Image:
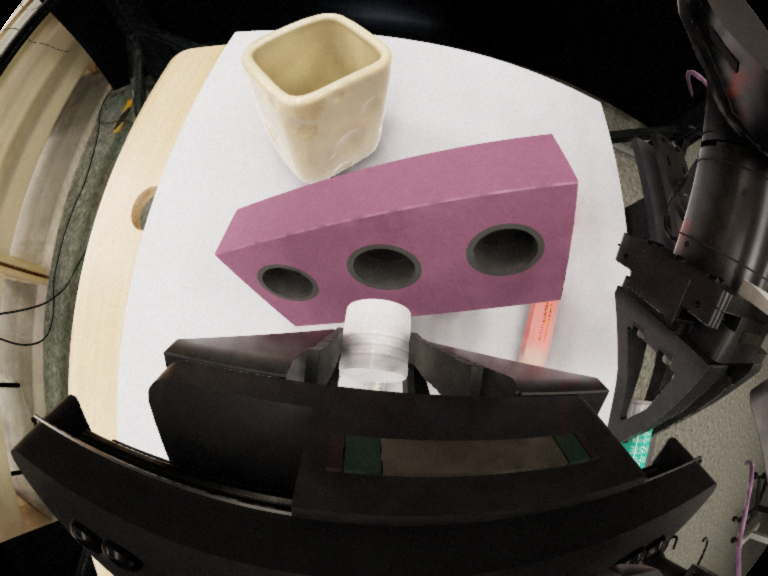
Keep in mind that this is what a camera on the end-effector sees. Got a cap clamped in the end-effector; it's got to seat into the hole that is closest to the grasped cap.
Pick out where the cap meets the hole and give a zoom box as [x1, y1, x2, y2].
[270, 240, 470, 440]
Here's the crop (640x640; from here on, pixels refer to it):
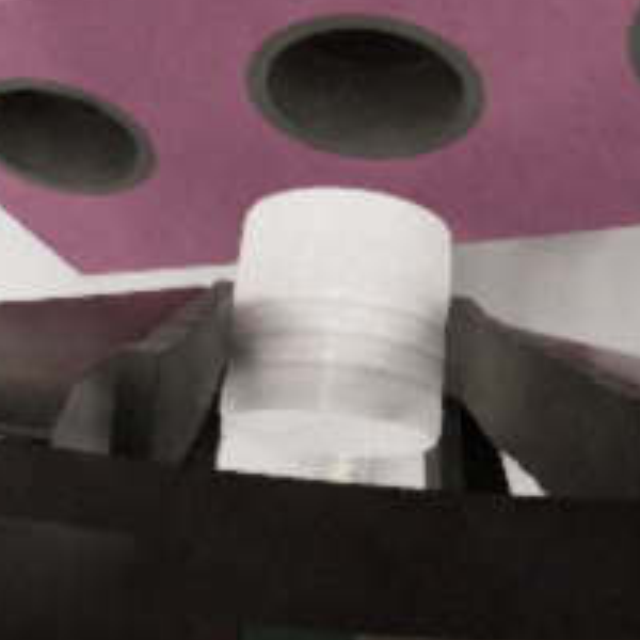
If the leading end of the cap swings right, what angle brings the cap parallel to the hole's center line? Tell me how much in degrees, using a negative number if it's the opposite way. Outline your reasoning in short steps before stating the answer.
Leading end at (348, 232)
20 mm back along its center line: (332, 391)
If it were straight, that would be at (330, 386)
The difference has a component of 2.6 px right
At about 8.81 px/mm, that's 2.6 / 8.81 = 0.3 mm
Its rear end leans asin(0.3 / 20) = 1° that way, so its leading end points left
Answer: +1
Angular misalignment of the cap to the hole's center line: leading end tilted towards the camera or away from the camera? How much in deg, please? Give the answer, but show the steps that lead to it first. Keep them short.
Leading end at (348, 232)
20 mm back along its center line: (332, 391)
If it were straight, that would be at (330, 386)
The difference has a component of 6.0 px away from the camera
At about 2.95 px/mm, that's 6.0 / 2.95 = 2.0 mm
Its rear end leans asin(2.0 / 20) = 6° that way, so its leading end points towards the camera
Answer: 6 degrees towards
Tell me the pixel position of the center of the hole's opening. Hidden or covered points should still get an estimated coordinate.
(365, 93)
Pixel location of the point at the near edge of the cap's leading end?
(353, 188)
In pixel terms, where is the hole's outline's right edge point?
(464, 105)
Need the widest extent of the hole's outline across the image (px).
200
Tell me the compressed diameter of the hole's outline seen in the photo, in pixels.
119
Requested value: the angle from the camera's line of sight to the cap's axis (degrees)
67
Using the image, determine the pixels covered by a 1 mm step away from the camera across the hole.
4.5
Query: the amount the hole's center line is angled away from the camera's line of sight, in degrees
54
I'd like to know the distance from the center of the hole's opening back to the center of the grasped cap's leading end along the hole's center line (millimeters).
20.5
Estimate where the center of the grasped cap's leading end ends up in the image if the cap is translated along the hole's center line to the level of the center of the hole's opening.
(363, 96)
